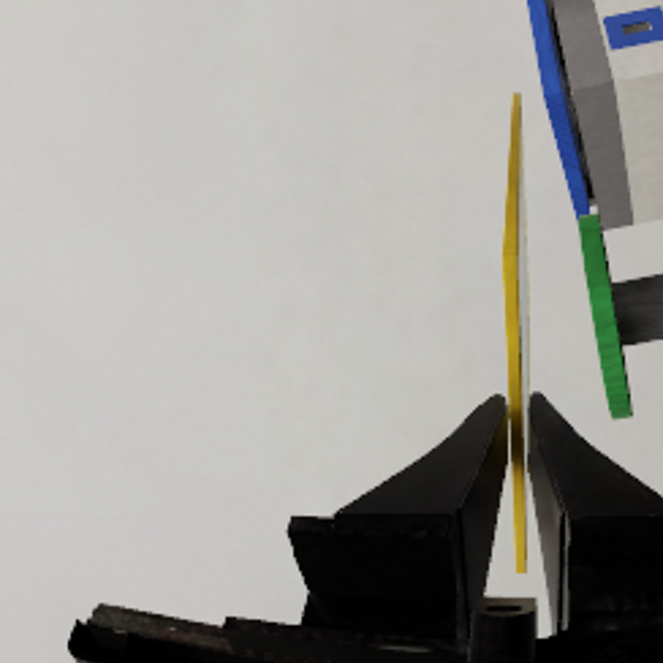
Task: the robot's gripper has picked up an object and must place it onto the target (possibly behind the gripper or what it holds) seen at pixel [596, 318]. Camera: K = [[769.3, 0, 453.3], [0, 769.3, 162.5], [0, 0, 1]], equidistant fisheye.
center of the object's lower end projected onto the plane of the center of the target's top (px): (590, 291)
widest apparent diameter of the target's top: 205 px
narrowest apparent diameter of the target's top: 8 px
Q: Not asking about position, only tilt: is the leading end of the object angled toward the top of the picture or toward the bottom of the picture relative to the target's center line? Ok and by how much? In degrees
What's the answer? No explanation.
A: 8 degrees down
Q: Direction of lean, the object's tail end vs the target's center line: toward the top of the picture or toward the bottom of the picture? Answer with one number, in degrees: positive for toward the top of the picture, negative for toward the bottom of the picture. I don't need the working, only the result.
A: 8
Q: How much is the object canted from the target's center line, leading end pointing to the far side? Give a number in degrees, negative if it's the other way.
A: 6
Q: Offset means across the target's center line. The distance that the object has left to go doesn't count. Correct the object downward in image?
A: Yes
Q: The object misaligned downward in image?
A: No
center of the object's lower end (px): (525, 302)
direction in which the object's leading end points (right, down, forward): [0.99, -0.04, -0.11]
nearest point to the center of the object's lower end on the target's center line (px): (535, 328)
